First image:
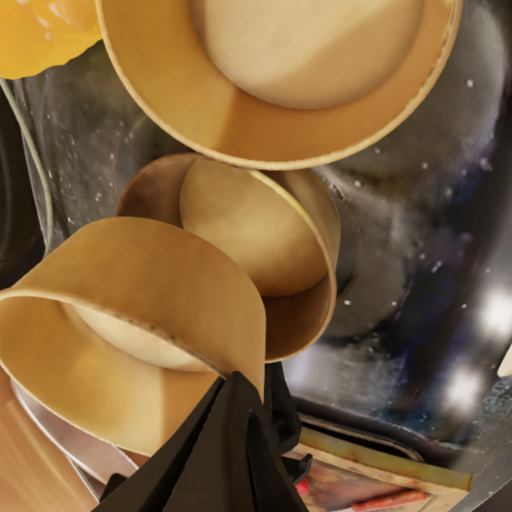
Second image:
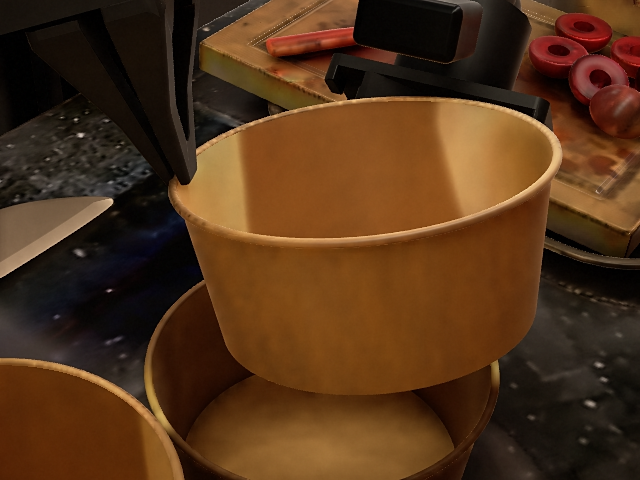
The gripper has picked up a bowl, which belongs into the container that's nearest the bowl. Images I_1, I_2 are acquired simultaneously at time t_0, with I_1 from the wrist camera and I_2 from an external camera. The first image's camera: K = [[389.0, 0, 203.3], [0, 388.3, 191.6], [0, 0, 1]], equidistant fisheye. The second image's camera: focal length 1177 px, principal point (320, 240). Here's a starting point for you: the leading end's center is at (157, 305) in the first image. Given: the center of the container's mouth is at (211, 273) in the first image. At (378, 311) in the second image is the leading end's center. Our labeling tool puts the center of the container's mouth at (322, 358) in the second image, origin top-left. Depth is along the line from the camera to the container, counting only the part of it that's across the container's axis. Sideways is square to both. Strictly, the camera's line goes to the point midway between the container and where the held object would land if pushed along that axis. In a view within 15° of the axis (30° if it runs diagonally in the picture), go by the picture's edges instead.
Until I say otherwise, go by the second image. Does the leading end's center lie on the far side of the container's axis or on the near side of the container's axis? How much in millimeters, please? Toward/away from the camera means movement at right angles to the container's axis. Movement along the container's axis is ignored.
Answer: 2 mm to the near side

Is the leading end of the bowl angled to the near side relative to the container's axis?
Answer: yes

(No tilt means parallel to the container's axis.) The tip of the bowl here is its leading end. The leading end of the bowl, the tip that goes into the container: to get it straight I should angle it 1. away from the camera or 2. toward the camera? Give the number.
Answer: 1

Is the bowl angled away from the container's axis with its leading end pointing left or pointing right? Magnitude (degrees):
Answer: 8 deg right

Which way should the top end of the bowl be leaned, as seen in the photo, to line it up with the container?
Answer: Right

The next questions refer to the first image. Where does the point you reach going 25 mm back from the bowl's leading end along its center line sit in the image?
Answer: (140, 340)

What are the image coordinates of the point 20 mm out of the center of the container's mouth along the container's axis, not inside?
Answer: (193, 294)

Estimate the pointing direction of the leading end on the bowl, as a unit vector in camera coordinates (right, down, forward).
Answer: [0.26, -0.51, 0.82]

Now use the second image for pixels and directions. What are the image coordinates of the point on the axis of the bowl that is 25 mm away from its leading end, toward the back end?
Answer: (371, 252)

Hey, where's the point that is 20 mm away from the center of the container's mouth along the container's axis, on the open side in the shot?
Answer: (323, 320)

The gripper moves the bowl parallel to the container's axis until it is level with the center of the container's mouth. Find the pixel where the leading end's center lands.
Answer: (374, 365)

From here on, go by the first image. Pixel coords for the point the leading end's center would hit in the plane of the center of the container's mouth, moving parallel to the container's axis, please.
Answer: (184, 278)
